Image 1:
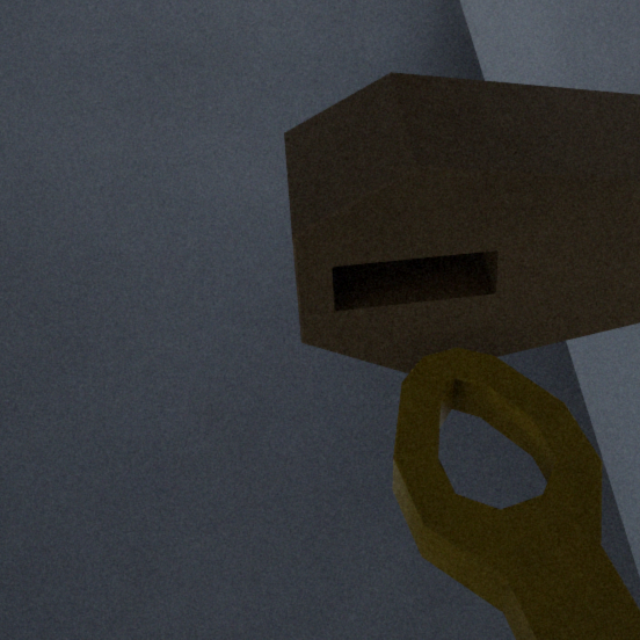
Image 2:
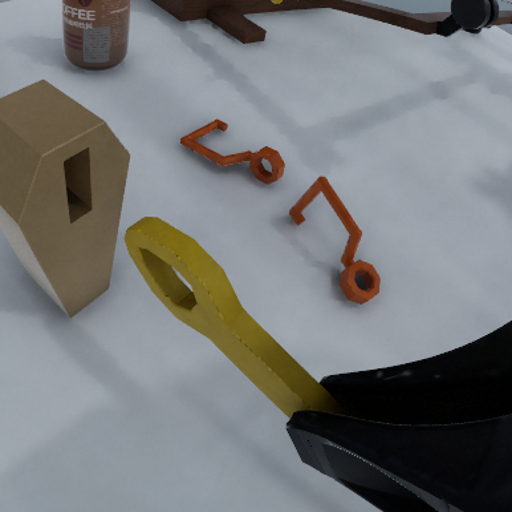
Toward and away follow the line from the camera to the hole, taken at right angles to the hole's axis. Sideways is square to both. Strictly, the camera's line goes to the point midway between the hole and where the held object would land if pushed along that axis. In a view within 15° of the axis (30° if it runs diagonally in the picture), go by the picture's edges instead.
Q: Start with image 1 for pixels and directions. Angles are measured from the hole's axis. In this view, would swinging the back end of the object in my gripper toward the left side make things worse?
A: No
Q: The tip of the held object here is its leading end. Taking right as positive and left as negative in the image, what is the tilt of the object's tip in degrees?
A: -11.6°
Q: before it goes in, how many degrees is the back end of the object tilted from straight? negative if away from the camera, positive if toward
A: -5.2°
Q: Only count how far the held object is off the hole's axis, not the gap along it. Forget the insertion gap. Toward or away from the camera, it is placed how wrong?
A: Too much toward the camera
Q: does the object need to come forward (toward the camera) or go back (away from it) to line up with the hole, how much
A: back, 1.8 mm
